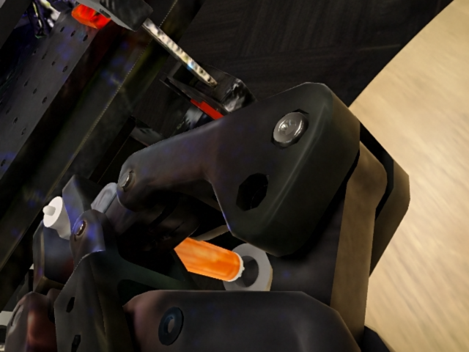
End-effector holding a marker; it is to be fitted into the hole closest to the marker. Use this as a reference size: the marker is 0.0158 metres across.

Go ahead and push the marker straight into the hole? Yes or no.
No. Shift the marker 5 mm closer to the camera. Then slide it straight in.

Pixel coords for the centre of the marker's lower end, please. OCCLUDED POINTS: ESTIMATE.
(236, 268)

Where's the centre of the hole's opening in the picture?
(245, 271)

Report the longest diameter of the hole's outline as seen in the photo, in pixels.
32

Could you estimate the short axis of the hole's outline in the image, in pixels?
26

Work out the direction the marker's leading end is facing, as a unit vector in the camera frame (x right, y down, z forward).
[0.58, 0.37, 0.73]

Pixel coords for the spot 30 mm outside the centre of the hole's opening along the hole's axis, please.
(213, 261)

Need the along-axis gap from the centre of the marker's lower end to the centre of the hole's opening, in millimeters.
2

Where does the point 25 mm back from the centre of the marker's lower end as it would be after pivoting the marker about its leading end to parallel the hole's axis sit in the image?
(209, 259)

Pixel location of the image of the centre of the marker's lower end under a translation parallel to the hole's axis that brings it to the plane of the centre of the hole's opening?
(237, 268)

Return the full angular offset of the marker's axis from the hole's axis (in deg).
2

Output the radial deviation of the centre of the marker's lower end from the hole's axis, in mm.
5
